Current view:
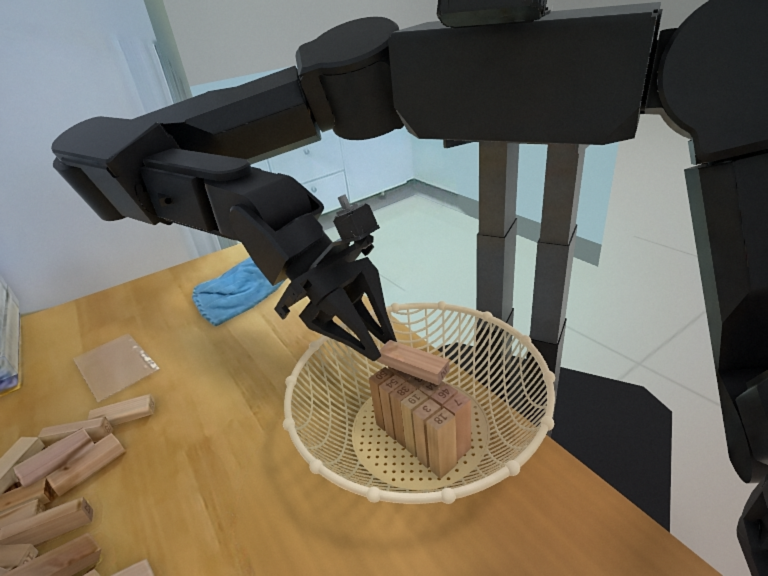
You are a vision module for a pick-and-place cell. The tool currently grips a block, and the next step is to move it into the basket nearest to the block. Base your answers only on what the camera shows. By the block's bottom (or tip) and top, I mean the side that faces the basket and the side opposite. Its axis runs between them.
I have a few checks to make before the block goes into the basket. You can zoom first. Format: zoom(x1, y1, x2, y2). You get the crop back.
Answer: zoom(190, 156, 610, 576)
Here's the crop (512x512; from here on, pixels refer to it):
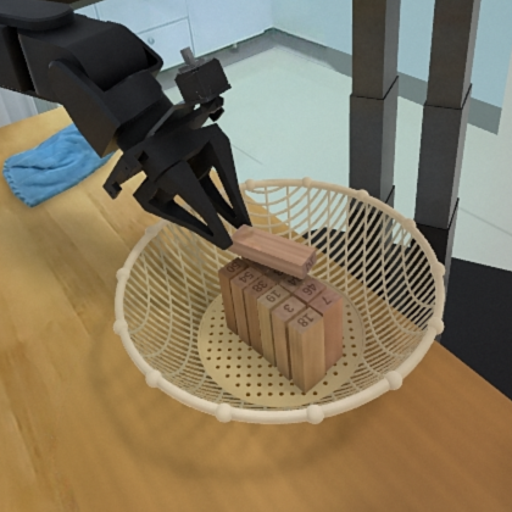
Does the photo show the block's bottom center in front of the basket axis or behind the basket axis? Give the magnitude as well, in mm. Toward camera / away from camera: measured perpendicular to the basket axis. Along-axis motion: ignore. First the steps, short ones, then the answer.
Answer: Bottom at [272, 257], basket at [274, 269]
Gap along the axis ≈ 3.0 mm
Pushed straight in, it lands at [272, 259]
Its miss has a component of 9.8 px away from the viewer
Scale that way ≈ 0.9 px/mm
Offset = 9.8 / 0.9 = 10.9 mm
Answer: behind, 10.9 mm
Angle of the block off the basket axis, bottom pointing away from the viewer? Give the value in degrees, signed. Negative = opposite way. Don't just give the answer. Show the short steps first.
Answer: If it were straight, the block would be seen about 47° from end-on
It's seen about 48° from end-on
Its top leans 48 - 47 = 1° away from the viewer, so its bottom points toward the viewer
Answer: -1
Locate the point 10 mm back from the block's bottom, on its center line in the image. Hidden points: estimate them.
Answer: [271, 247]
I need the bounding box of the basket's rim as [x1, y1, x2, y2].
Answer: [120, 180, 437, 410]
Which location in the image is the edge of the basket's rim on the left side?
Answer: [122, 282]
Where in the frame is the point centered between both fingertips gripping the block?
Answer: [238, 238]
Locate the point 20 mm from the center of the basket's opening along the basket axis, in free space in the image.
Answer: [272, 250]
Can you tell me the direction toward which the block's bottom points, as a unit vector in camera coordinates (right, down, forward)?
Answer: [0.12, 0.84, 0.53]
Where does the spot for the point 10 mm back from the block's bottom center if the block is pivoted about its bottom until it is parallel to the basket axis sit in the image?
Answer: [271, 247]
